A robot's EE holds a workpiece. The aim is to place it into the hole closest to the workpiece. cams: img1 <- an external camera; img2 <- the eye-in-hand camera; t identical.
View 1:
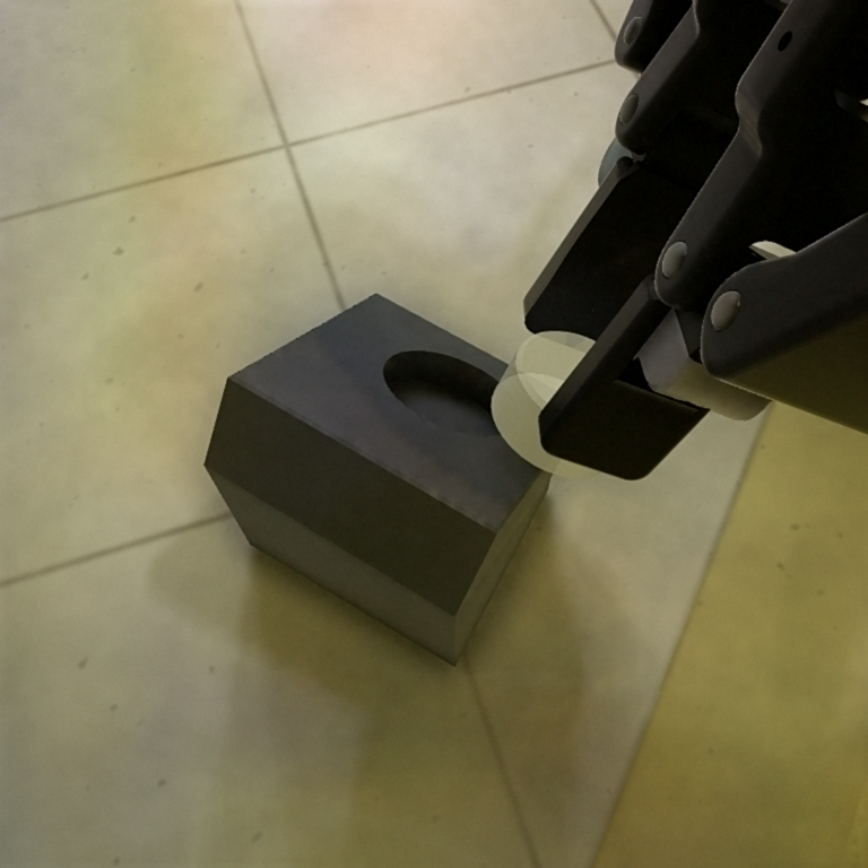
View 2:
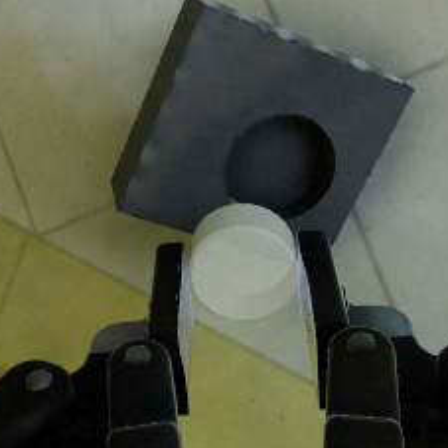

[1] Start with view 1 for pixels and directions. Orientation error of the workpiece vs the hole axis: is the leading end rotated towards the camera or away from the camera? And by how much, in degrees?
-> 13° away
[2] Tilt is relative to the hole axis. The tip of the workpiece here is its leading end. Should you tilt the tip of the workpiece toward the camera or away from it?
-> toward
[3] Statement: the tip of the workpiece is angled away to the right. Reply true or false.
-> false
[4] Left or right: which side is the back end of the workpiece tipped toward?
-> Right
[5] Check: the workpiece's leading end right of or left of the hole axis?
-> right
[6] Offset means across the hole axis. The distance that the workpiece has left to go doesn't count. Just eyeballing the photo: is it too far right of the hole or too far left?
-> It's too far right.
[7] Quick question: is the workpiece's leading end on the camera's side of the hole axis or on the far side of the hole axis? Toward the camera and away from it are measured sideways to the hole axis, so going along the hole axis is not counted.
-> camera's side
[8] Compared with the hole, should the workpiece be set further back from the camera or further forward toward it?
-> Further back
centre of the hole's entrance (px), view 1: x=452, y=391
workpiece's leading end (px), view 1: x=554, y=423
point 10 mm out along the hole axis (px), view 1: x=469, y=350
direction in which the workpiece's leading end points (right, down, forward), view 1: [-0.33, 0.64, 0.69]
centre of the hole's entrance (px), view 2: x=279, y=169
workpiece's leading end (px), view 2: x=242, y=250
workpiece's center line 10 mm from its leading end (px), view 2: x=242, y=270
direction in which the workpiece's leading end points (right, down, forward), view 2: [0.09, -0.39, 0.92]
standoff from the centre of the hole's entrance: 0.6 cm
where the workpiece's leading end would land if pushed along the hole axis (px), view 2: x=236, y=239
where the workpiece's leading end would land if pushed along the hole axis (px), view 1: x=542, y=447
